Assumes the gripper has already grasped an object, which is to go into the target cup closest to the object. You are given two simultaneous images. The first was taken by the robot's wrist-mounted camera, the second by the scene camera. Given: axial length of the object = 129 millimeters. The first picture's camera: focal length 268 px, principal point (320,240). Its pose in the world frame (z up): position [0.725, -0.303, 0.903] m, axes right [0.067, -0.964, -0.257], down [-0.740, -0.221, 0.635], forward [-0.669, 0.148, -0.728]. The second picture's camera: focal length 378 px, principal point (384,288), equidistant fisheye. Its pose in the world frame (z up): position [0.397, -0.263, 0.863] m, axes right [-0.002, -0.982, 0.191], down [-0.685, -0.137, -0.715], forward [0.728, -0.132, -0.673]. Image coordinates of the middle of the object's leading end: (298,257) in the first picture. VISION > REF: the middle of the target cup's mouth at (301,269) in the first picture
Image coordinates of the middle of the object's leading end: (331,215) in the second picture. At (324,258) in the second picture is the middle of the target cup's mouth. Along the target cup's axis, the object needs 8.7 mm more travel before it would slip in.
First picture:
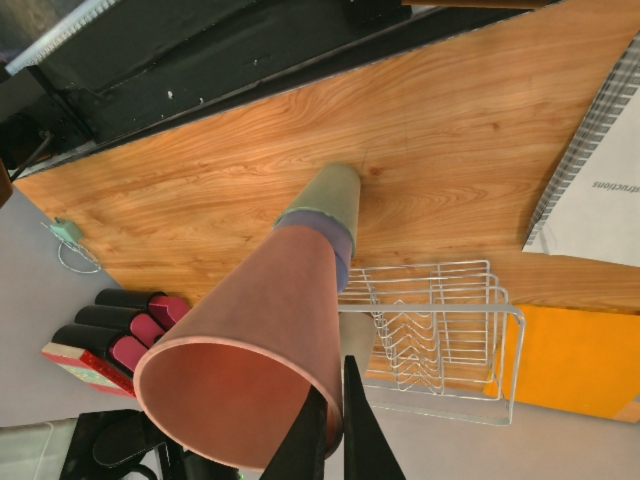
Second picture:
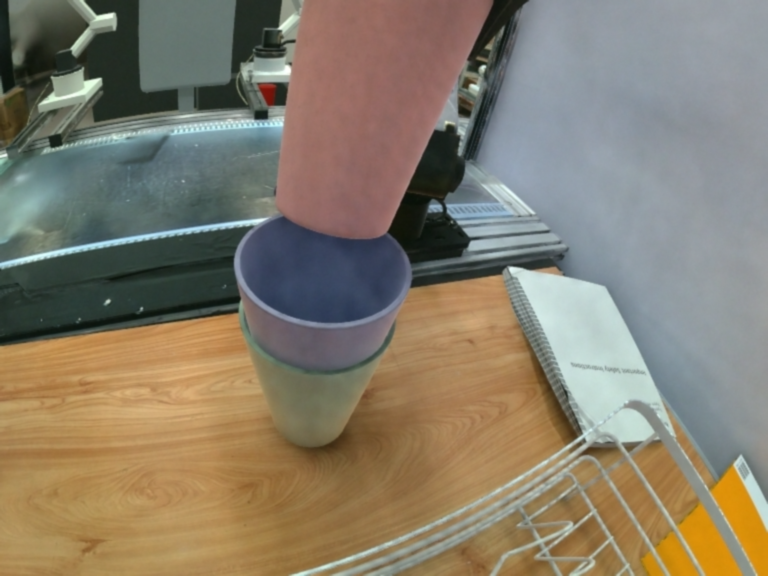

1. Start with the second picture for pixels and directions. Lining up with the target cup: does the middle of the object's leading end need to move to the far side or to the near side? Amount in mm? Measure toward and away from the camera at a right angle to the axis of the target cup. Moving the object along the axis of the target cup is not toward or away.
Near side, 25.1 mm
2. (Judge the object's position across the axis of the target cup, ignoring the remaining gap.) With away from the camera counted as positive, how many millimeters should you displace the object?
-25.1 mm
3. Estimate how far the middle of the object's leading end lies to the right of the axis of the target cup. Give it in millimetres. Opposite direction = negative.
1.2
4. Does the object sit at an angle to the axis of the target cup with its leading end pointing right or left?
Left
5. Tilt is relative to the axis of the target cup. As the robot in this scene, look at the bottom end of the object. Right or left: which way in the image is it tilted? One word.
left
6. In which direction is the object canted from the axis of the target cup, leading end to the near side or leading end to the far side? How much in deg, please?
Near side, 14°
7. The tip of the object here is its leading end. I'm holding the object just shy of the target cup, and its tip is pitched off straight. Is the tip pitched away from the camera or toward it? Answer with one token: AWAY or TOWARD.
TOWARD
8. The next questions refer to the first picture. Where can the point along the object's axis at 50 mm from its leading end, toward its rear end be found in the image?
(284,295)
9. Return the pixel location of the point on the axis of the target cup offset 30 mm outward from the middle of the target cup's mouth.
(290,295)
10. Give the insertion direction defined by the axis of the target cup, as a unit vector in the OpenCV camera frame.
[0.26, -0.64, 0.73]
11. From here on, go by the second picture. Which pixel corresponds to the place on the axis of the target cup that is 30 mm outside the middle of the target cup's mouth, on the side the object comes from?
(330,206)
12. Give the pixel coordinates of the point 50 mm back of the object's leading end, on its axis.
(357,123)
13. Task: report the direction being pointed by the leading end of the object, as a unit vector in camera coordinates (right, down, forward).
[-0.29, 0.85, 0.45]
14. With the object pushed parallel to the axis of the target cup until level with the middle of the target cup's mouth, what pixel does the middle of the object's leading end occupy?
(329,229)
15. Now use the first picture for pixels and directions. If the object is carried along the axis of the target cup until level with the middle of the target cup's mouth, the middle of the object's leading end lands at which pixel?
(302,250)
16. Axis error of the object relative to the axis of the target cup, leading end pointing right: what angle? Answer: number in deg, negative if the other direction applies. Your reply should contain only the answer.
-2
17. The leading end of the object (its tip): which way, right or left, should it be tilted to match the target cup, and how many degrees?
Right, 2°
